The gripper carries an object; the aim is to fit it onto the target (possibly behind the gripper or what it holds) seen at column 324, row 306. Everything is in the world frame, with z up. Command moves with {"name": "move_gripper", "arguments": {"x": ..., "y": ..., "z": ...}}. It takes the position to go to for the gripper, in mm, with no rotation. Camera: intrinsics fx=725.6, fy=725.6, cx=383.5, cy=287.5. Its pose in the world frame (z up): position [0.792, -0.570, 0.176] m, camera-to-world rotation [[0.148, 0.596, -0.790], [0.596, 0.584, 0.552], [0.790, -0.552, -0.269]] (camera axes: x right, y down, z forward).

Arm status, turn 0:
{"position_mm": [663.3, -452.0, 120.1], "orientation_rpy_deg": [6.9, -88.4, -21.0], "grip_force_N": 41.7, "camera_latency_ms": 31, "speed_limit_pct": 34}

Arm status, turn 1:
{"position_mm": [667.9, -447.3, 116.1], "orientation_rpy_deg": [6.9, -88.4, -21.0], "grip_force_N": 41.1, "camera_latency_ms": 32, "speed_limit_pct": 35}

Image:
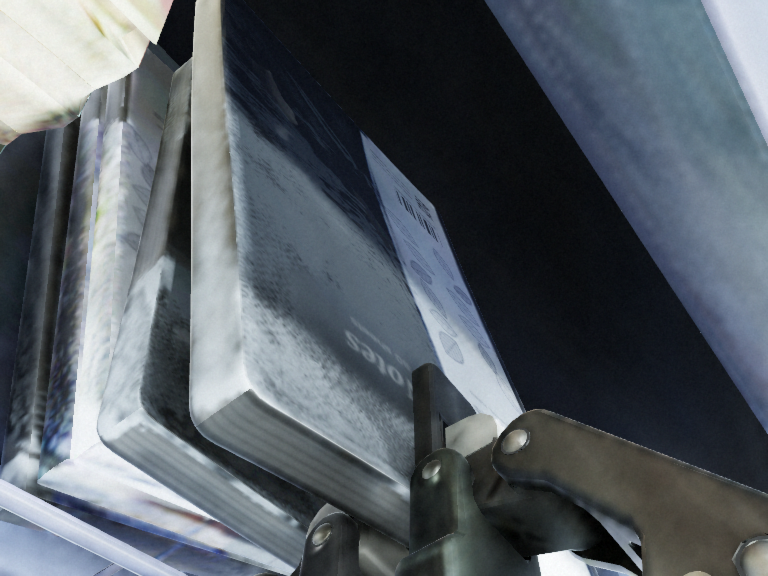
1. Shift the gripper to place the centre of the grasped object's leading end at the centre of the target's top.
{"name": "move_gripper", "arguments": {"x": 648.4, "y": -433.7, "z": 92.3}}
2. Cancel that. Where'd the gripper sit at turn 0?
[663.3, -452.0, 120.1]
